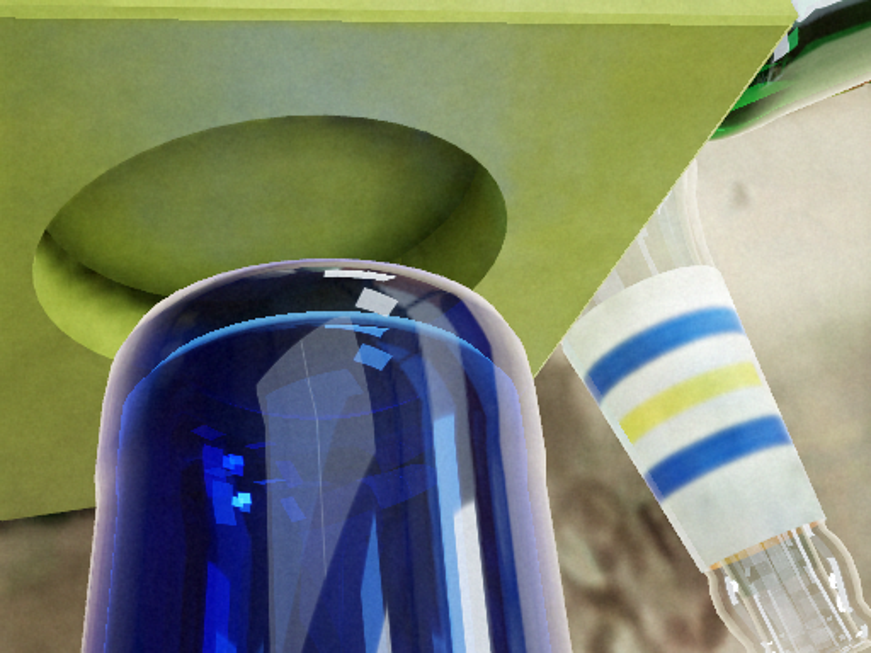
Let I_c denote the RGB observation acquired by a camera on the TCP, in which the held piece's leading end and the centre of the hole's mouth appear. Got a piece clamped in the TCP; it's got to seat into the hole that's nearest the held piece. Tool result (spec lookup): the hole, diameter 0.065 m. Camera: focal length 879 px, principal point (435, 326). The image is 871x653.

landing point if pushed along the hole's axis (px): (318, 320)
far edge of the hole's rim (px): (305, 368)

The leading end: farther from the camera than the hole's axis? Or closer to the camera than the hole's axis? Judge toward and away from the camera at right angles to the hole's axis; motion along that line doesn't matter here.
farther
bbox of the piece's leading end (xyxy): [136, 249, 502, 421]
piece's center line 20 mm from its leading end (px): (327, 473)
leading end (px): (324, 350)

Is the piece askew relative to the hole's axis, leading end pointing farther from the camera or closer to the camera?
farther
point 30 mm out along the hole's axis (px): (321, 472)
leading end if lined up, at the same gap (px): (291, 306)

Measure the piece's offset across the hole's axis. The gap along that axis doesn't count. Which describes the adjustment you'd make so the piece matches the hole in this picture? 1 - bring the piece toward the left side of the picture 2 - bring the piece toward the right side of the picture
1

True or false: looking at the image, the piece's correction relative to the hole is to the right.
False
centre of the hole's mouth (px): (285, 273)

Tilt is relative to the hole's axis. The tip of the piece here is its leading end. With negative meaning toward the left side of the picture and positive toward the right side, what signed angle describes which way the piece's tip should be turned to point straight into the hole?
-8°

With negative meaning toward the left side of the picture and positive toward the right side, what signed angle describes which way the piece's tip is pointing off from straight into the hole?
+8°
